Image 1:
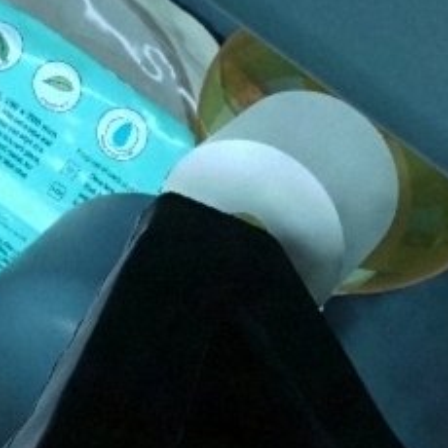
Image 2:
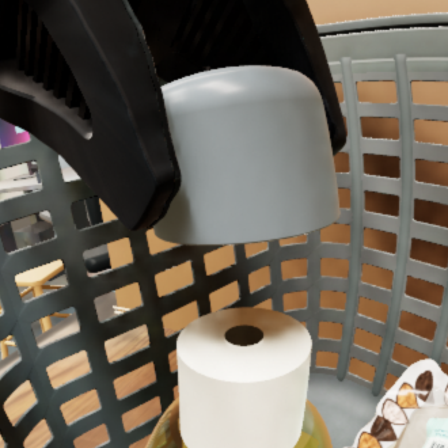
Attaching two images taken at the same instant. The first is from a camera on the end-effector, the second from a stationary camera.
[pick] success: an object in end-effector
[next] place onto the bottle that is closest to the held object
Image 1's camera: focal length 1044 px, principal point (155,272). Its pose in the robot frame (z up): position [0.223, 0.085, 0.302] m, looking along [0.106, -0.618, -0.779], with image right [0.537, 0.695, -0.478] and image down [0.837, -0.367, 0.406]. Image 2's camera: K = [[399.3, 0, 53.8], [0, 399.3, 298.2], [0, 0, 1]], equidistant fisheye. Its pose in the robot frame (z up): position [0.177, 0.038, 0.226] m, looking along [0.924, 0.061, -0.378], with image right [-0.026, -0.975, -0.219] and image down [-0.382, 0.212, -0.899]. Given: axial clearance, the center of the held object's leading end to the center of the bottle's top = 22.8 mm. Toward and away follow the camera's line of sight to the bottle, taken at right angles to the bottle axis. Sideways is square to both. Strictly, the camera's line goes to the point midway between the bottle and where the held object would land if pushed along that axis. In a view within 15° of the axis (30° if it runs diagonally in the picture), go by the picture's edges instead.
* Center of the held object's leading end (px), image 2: (246,219)

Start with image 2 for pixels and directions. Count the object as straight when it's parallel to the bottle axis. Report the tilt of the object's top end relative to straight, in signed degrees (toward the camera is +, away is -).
-3°

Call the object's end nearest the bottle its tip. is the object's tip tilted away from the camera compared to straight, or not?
no

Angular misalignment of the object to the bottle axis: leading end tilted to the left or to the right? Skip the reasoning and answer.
Right
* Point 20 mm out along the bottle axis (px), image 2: (241,237)
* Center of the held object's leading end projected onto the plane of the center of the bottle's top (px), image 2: (250,331)
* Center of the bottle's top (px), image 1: (243,240)
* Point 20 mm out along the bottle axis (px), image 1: (175,303)

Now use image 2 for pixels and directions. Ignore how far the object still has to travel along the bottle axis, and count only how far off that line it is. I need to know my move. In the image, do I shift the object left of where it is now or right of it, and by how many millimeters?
Left of it, 1.2 mm

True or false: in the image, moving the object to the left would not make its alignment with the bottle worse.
True
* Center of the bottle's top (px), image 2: (244,335)
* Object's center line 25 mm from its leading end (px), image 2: (220,78)
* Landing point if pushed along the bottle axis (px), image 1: (236,247)

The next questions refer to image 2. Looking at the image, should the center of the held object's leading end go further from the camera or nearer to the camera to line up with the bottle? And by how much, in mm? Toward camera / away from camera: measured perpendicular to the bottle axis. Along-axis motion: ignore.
Nearer, 1.2 mm

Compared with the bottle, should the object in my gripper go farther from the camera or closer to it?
It should go closer to the camera.
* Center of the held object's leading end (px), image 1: (156,321)

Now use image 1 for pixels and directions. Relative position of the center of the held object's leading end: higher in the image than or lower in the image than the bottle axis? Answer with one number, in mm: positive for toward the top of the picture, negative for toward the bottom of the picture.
-0.1
